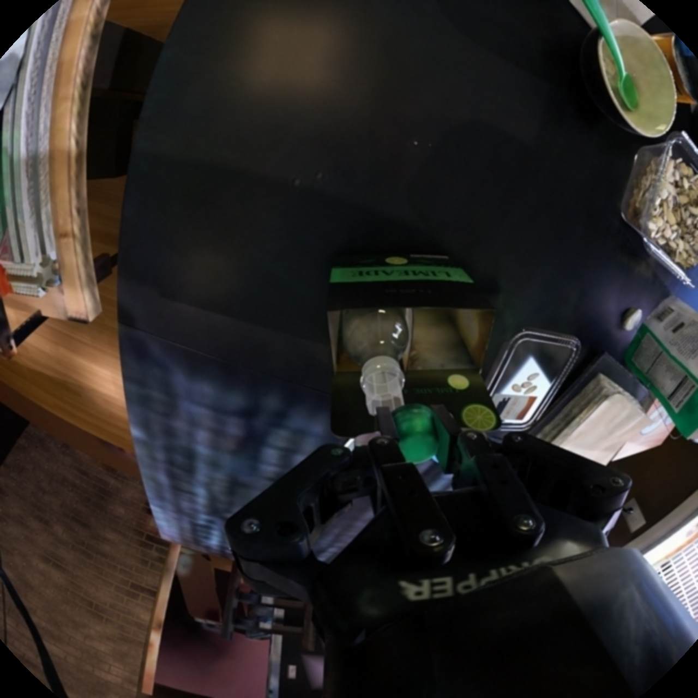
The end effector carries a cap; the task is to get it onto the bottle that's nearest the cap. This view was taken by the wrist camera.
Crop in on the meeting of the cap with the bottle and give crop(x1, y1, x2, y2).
crop(330, 320, 490, 480)
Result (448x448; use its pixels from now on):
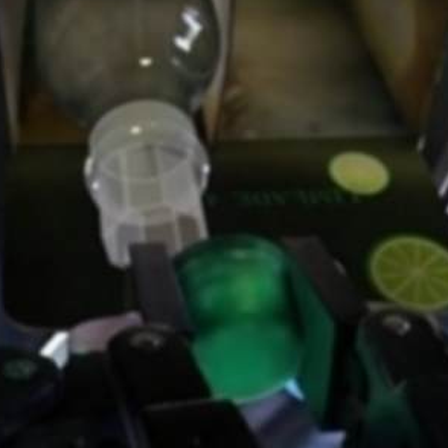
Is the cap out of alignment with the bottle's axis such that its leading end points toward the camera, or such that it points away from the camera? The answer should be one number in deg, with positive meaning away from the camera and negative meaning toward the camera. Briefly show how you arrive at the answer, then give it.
If it were straight, the cap would be seen about 50° from end-on
It's seen about 49° from end-on
Its tail end leans 50 - 49 = 1° toward the camera, so its leading end points away from the camera
Final answer: 1
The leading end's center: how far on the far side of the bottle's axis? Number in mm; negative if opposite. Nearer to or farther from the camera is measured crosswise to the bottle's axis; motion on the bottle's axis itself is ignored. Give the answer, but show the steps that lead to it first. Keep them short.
Leading end at (223, 279), bottle at (156, 240)
Gap along the axis ≈ 7.4 mm
Pushed straight on, it lands at (218, 252)
Its miss has a component of 22.2 px away from the camera
Scale that way ≈ 3.48 px/mm
Offset = 22.2 / 3.48 = 6.4 mm
Final answer: 6.4
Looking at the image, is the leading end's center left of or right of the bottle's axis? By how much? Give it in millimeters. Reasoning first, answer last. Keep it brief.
Leading end at (223, 279), bottle at (156, 240)
Gap along the axis ≈ 7.4 mm
Pushed straight on, it lands at (218, 252)
Its miss has a component of 58.9 px right
Scale that way ≈ 5.12 px/mm
Offset = 58.9 / 5.12 = 11.5 mm
Final answer: 11.5 mm right
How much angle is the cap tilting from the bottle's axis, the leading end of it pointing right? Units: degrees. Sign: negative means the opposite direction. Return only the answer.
1
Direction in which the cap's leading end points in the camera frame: [0.00, -0.57, 0.82]
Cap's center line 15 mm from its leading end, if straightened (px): (235, 341)
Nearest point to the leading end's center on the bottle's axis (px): (160, 268)
